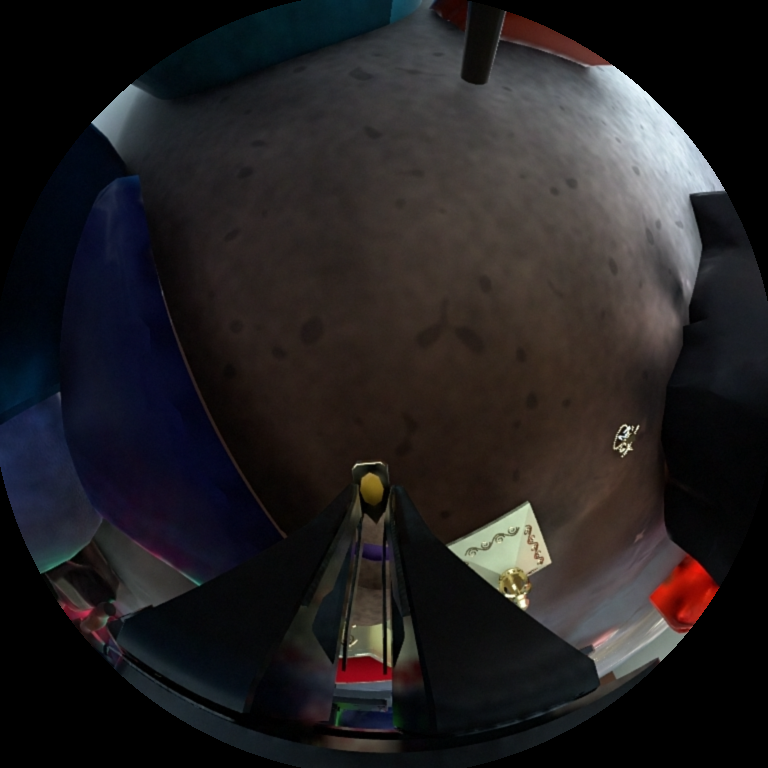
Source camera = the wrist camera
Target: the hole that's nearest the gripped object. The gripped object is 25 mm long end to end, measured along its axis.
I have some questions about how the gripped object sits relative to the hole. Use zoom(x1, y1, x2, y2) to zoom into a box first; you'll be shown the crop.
zoom(290, 450, 500, 660)
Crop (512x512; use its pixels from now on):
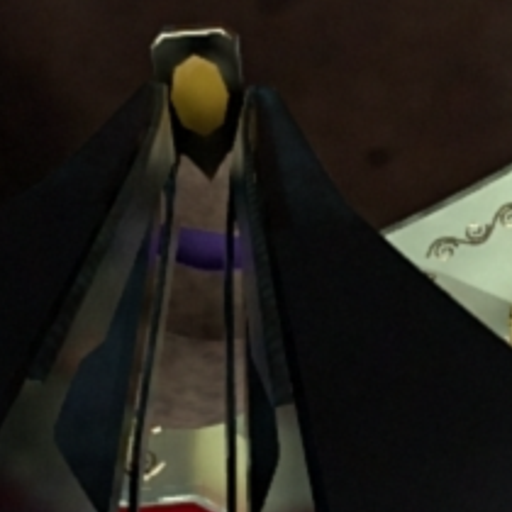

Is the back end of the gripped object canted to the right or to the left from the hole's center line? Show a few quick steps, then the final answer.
Leading end at (211, 178)
20 mm back along its center line: (196, 60)
If it were straight, that would be at (238, 71)
The difference has a component of 43.2 px to the left
At about 7.35 px/mm, that's 43.2 / 7.35 = 5.9 mm
Its back end leans asin(5.9 / 20) = 17° that way, so its leading end points to the right
=> left

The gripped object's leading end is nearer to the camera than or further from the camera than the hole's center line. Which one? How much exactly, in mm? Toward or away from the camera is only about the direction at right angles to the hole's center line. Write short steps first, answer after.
Leading end at (211, 178), hole at (204, 250)
Gap along the axis ≈ 24.5 mm
Pushed straight in, it lands at (185, 277)
Its miss has a component of 30.7 px nearer to the camera
Scale that way ≈ 4.06 px/mm
Offset = 30.7 / 4.06 = 7.6 mm
=> nearer, 7.6 mm

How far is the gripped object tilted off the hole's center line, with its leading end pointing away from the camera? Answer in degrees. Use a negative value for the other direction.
-5

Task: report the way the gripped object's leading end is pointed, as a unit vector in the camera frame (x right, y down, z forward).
[0.09, 0.99, 0.08]
